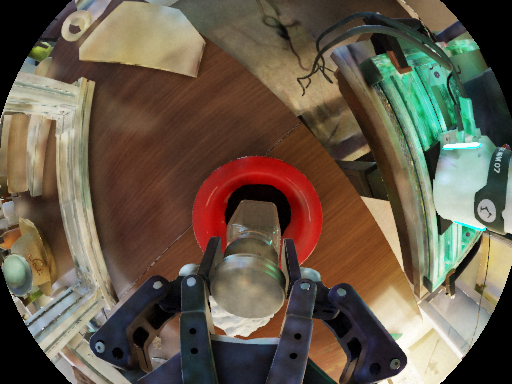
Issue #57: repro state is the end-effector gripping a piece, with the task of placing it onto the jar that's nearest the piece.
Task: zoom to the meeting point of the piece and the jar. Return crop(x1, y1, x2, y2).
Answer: crop(210, 230, 320, 340)
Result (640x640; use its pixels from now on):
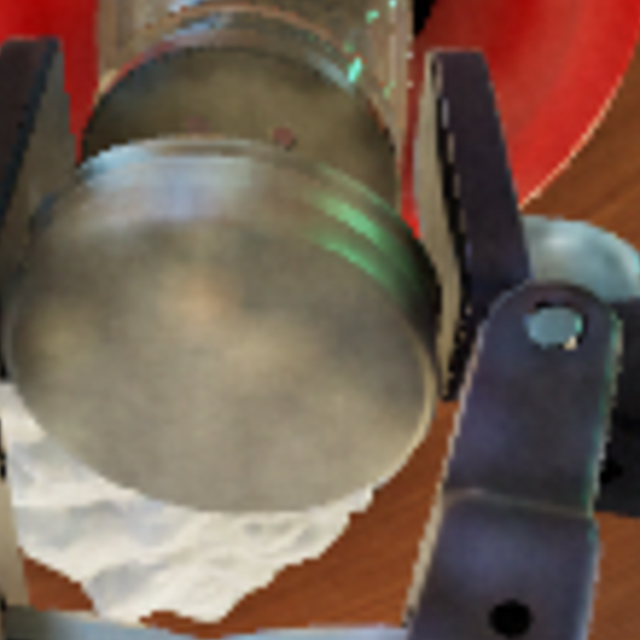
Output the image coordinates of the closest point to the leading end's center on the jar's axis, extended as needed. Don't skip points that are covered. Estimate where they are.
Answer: [226, 306]
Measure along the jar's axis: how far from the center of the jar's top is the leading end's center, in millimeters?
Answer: 23 mm
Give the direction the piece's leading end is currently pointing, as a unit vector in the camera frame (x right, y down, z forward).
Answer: [0.04, -0.26, 0.97]
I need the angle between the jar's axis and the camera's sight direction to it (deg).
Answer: 31.6
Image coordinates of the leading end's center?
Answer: [230, 309]
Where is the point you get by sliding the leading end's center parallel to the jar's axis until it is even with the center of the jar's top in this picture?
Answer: [242, 202]
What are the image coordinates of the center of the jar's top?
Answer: [238, 200]
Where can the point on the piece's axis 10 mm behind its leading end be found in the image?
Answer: [224, 375]
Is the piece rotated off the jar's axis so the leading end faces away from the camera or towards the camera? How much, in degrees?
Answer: 6.1 degrees towards
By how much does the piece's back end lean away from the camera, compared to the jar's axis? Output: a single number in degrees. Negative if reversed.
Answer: 6.1
